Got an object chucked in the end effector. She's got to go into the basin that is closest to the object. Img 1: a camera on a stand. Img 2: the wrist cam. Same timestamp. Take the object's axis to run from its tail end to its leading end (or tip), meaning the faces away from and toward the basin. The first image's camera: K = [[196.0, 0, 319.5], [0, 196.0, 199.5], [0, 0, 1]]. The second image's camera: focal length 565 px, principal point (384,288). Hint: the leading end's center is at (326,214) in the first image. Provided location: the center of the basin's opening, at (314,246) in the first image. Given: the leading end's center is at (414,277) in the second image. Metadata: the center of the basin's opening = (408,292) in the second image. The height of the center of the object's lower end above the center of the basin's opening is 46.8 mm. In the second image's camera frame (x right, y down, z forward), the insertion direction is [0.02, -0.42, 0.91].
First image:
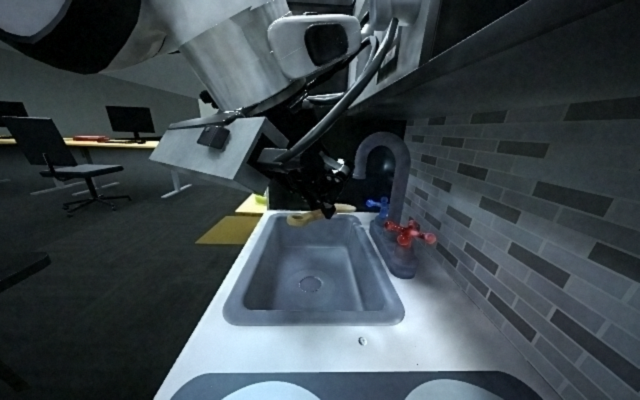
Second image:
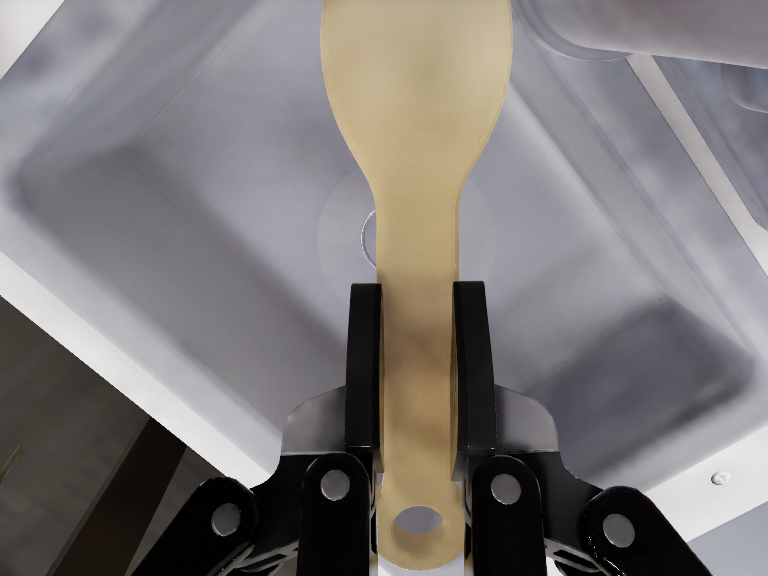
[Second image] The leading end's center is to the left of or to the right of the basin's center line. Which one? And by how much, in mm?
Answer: 2.1 mm right
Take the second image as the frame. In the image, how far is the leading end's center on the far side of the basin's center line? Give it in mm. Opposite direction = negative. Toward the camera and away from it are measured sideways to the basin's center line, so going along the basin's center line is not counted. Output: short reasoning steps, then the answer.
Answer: The second image: leading end at (414,277), basin at (408,292)
The first image: leading end at (326,214), basin at (314,246)
Let g be the gap along the axis, d the offset away from the second image's camera, and s the offset to the right in the second image
s ≈ 2.1 mm
In the second image it looks -3.5 mm out along the axis: 0.42 g + 0.91 d - 0.01 s = -3.5
In the first image it looks 50.0 mm out along the axis: 0.84 g - 0.45 d - 0.32 s = 50.0
Solving: g = 46.7 mm, d = -25.4 mm
Answer: -25.4
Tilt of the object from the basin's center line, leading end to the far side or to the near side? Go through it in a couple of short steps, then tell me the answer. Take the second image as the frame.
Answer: Leading end at (414,277)
10 mm back along its center line: (415,289)
If it were straight, that would be at (416,295)
The difference has a component of 5.7 px to the near side
At about 4.06 px/mm, that's 5.7 / 4.06 = 1.4 mm
Its tail end leans asin(1.4 / 10) = 8° that way, so its leading end points to the far side
Answer: far side
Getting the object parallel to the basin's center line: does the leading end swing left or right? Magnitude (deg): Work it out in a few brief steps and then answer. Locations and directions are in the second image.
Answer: Leading end at (414,277)
10 mm back along its center line: (415,289)
If it were straight, that would be at (416,295)
The difference has a component of 0.0 px left
At about 4.49 px/mm, that's 0.0 / 4.49 = 0.0 mm
Its tail end leans asin(0.0 / 10) = 0° that way
Answer: 0 degrees
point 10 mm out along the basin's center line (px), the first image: (314,241)
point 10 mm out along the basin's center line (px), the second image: (408,305)
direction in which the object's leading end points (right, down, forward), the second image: [0.03, -0.28, 0.96]
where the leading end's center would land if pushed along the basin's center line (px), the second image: (409,218)
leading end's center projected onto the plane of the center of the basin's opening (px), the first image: (325,240)
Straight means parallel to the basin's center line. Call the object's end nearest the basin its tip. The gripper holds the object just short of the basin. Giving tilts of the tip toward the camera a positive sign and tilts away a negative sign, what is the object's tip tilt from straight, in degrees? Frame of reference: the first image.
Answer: +7°
